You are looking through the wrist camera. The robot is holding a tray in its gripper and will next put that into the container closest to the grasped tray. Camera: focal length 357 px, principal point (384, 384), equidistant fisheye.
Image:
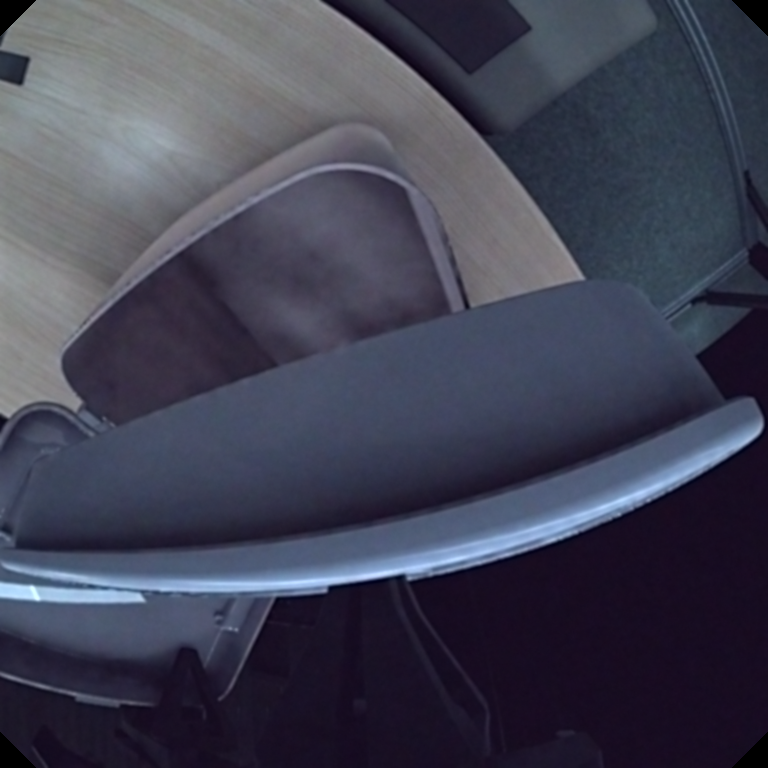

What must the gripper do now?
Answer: Tilt the tray's tail end 8 deg left and 9 deg to the near side, pivoting on its leading end. Turn it 6 deg counterclockwise, as seen from its tail end. Shift the tray 23 mm left and 8 mm to the far side. Then guide it straight in.
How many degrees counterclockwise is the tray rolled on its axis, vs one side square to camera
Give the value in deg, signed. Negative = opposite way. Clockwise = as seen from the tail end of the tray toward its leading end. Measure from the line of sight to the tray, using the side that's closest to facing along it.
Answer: 14
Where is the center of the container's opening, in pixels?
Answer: (324, 462)
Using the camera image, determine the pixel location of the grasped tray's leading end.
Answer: (379, 513)
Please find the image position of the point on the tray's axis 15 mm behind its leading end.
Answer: (386, 550)
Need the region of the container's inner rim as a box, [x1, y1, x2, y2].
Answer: [46, 133, 516, 543]
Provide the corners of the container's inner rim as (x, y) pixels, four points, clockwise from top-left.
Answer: (46, 367), (400, 133), (516, 503), (309, 543)
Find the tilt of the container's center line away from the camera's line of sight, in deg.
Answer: 61
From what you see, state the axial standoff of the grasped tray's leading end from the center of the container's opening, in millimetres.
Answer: 27
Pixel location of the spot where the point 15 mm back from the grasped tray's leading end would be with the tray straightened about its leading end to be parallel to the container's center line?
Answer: (381, 549)
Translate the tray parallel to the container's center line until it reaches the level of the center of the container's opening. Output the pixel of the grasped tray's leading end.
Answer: (376, 454)
